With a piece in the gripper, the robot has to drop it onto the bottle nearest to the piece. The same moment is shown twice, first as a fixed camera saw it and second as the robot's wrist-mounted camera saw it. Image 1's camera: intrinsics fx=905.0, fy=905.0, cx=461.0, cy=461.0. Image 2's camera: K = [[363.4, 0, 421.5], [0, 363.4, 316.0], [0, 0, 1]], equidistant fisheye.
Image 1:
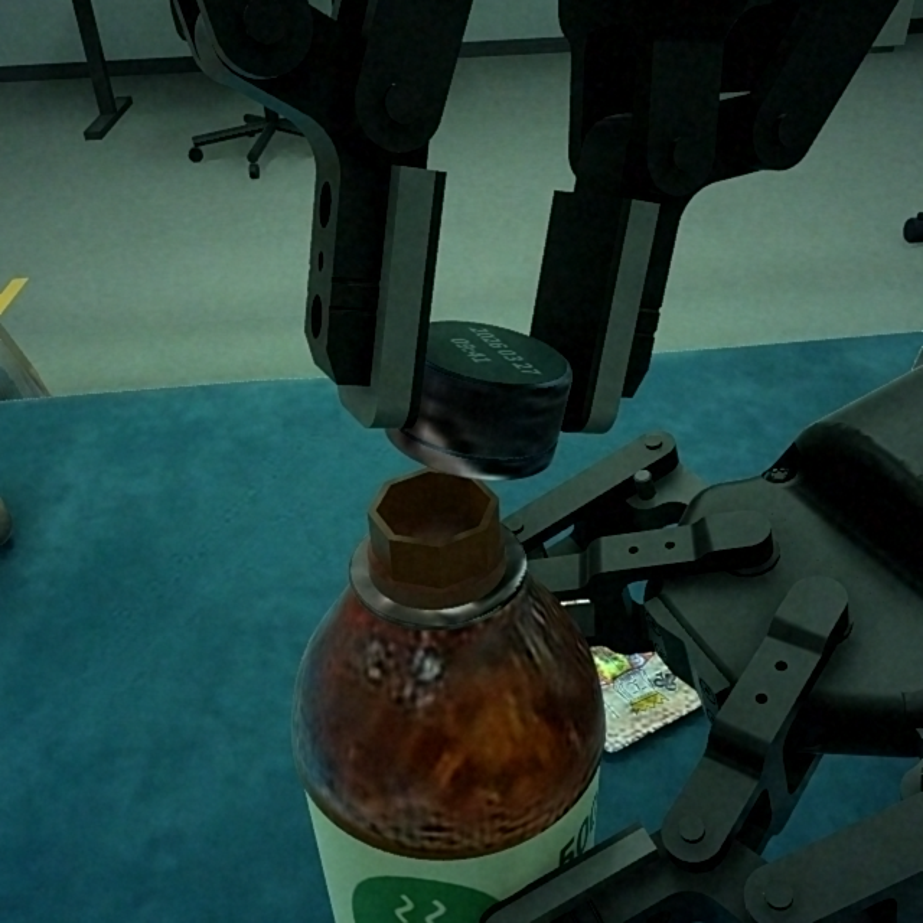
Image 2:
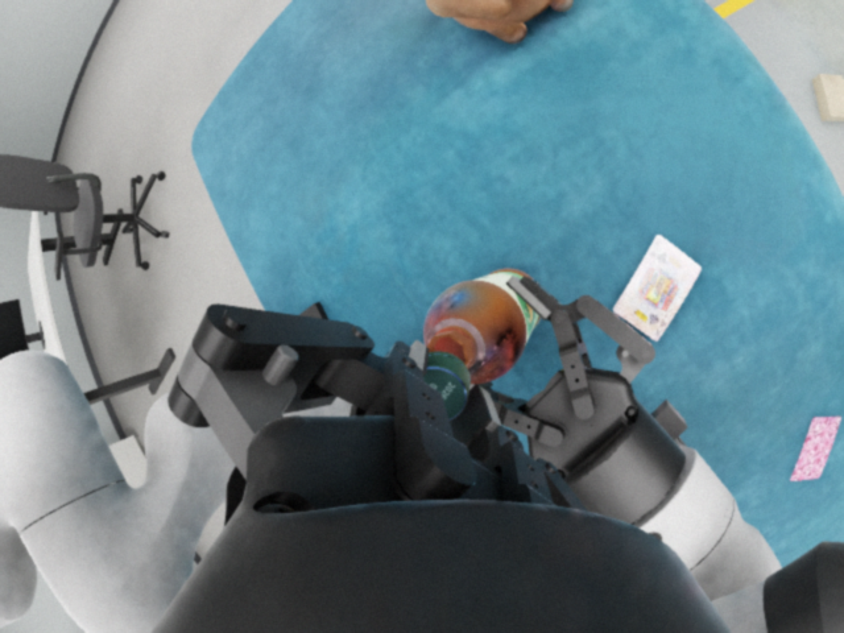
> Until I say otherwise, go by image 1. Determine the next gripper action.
Swing the piece's tail end 12 deg left and 7 deg closer to the camera, pivoting on its leading end. Move the piece 6.8 mm left and 2.0 mm farther from the camera. Then push it straight on.
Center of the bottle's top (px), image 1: (432, 504)
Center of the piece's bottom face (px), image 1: (469, 438)
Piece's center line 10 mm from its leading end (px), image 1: (480, 382)
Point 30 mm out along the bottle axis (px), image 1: (423, 352)
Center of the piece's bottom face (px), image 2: (439, 379)
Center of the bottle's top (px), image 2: (446, 356)
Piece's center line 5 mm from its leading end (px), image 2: (438, 384)
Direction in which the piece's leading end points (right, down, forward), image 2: [0.17, -0.30, 0.94]
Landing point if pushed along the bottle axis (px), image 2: (449, 369)
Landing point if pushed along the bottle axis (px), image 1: (471, 509)
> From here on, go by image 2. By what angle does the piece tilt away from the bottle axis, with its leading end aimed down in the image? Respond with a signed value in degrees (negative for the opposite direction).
-6
